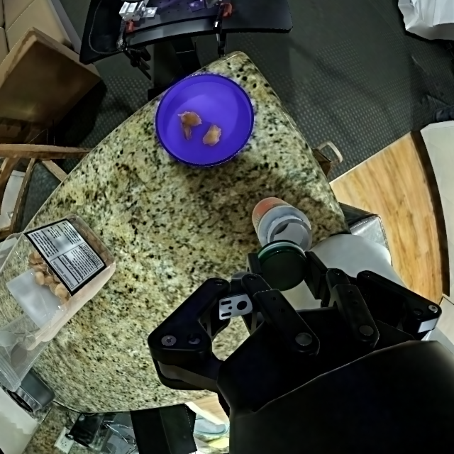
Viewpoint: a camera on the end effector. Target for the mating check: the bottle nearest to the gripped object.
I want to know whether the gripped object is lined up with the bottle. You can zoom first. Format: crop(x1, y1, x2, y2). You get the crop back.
crop(180, 170, 320, 310)
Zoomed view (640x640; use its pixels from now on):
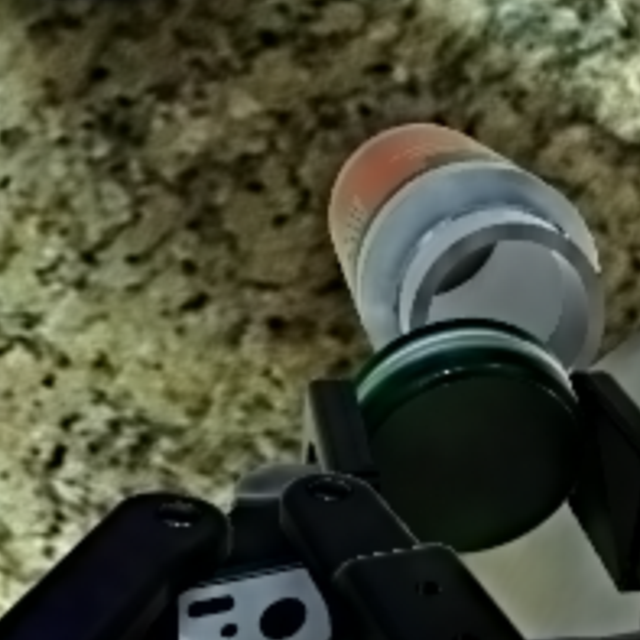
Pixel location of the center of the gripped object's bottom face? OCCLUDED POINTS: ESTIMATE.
(455, 417)
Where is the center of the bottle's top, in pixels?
(509, 323)
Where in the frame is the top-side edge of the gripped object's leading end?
(470, 316)
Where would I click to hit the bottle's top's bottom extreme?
(500, 418)
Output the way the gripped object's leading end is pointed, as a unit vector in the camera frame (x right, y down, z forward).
[0.02, -0.46, 0.89]
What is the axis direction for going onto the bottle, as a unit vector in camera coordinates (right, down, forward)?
[0.03, -0.24, 0.97]
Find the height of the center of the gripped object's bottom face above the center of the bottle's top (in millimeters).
17.6
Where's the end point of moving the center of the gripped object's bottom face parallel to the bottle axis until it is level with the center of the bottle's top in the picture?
(437, 380)
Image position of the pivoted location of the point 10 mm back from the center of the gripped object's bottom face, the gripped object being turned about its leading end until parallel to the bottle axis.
(467, 441)
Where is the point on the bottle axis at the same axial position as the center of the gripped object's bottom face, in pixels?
(535, 354)
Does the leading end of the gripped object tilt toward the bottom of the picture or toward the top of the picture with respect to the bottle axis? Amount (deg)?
14° up
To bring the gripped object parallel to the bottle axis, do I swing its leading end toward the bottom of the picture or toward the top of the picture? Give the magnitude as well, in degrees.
14° down
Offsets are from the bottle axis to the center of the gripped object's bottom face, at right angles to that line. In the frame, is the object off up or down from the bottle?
down
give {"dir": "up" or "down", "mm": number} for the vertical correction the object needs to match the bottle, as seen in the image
{"dir": "up", "mm": 11.1}
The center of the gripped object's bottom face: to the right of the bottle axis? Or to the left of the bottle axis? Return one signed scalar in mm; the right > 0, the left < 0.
-12.8
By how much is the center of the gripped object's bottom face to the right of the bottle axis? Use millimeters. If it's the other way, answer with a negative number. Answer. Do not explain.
-12.8
